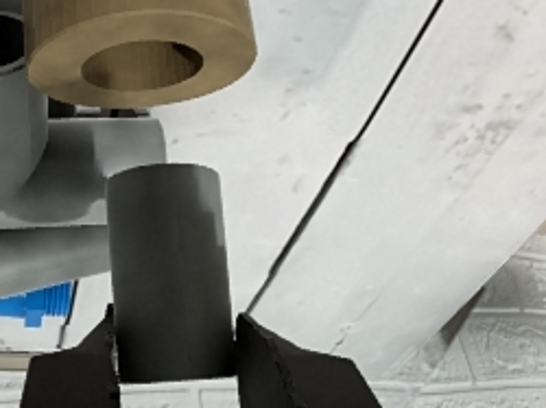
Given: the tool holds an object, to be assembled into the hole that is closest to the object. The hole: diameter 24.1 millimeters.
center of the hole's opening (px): [142, 67]
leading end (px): [162, 179]
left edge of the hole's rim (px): [81, 74]
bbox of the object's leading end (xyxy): [104, 162, 219, 194]
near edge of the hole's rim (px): [139, 40]
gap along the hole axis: 24 mm
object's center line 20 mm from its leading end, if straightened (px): [171, 283]
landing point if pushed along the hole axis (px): [150, 65]
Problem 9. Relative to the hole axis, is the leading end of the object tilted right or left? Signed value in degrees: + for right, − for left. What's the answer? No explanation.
0.7
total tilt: 0.9°
